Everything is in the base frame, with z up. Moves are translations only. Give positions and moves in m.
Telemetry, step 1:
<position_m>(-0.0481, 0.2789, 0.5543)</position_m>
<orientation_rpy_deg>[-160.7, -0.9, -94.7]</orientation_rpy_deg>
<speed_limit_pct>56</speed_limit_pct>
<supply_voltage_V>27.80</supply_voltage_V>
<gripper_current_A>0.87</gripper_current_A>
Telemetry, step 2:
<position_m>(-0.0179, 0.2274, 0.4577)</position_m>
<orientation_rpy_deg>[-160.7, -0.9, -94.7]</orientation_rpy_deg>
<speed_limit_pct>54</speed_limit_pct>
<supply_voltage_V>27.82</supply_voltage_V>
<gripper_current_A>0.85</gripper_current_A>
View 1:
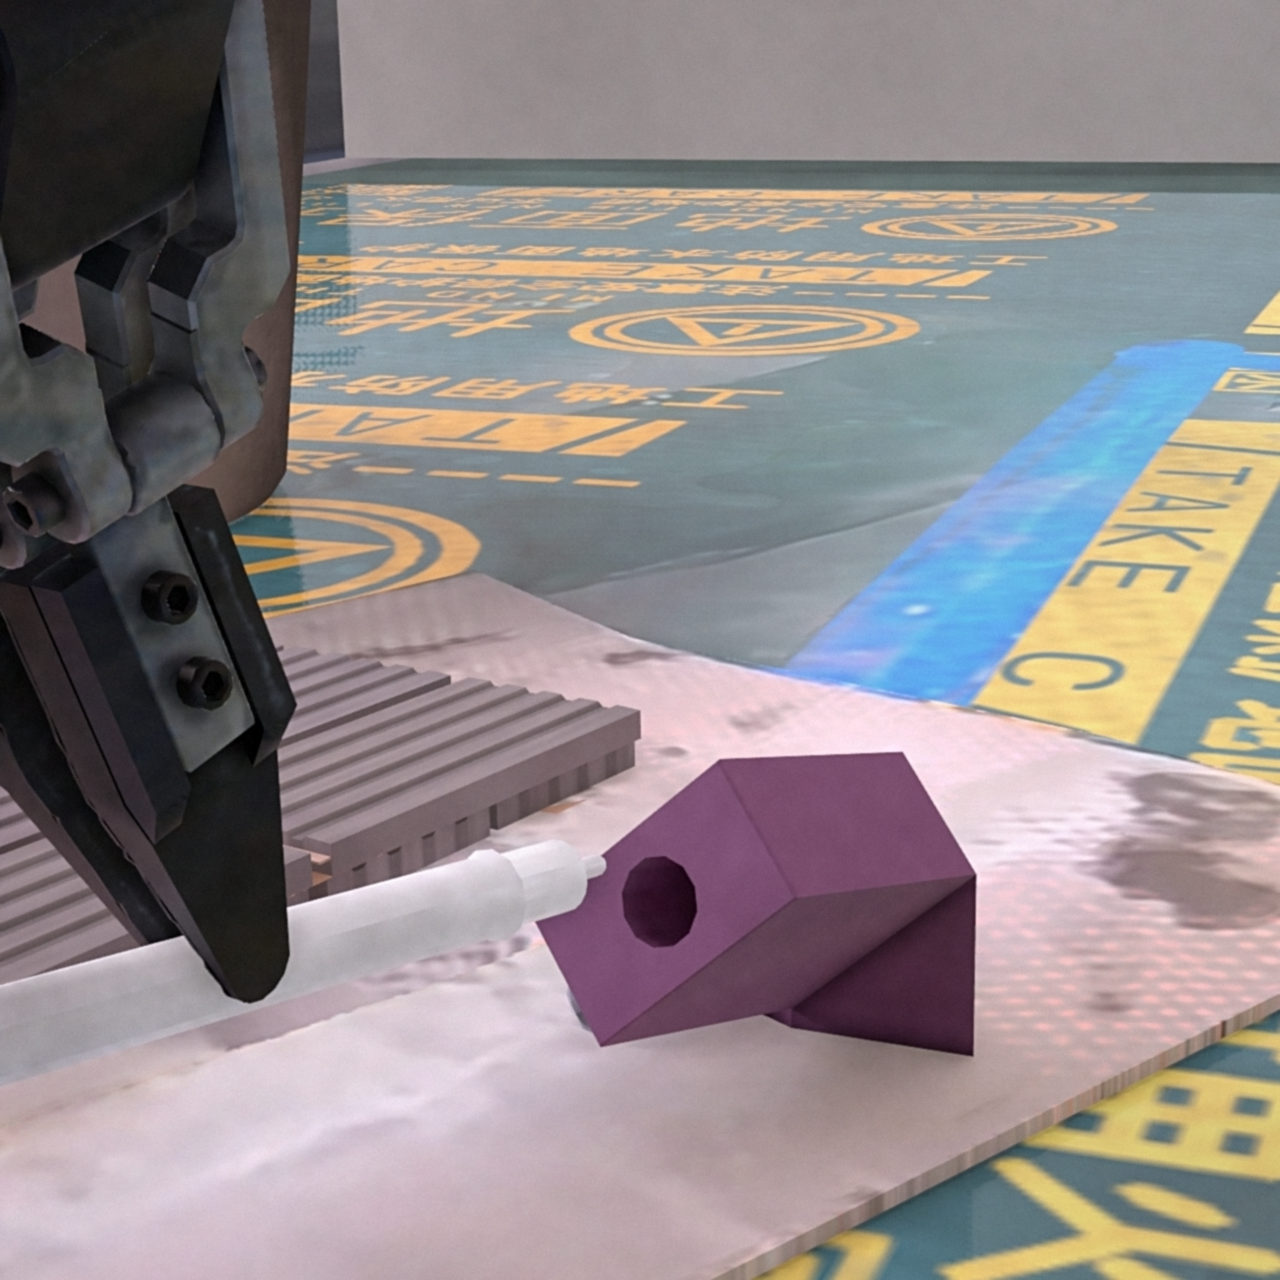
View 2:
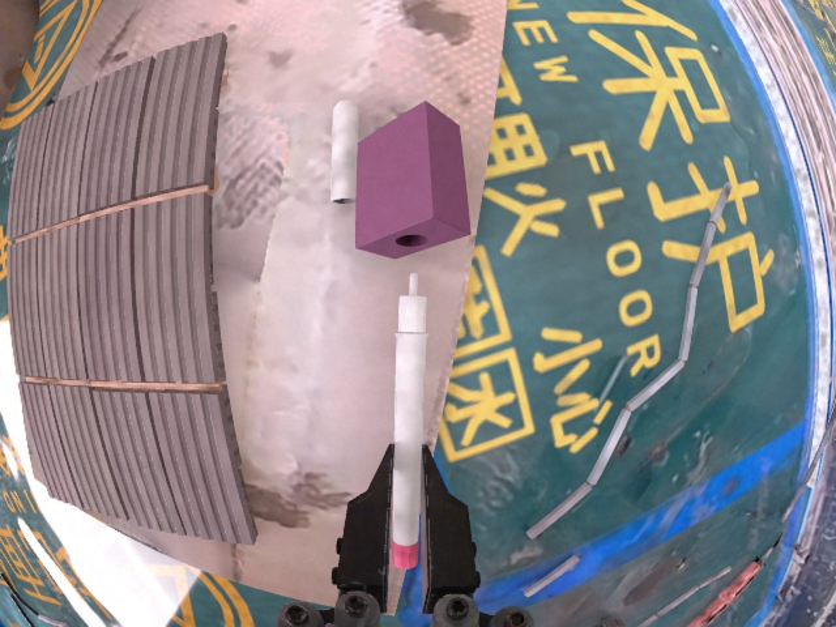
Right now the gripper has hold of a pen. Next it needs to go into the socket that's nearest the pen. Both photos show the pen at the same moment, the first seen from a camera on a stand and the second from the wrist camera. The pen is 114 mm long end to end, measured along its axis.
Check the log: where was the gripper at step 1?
(-0.0481, 0.2789, 0.5543)
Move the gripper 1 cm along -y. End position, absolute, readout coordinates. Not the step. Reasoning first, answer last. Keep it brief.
Now at (-0.0179, 0.2274, 0.4577)
Move by (0.0000, -0.0100, 0.0000)
x: -0.0179 + 0.0000 = -0.0179
y: 0.2274 - 0.0100 = 0.2174
z: 0.4577 + 0.0000 = 0.4577
=> (-0.0179, 0.2174, 0.4577)
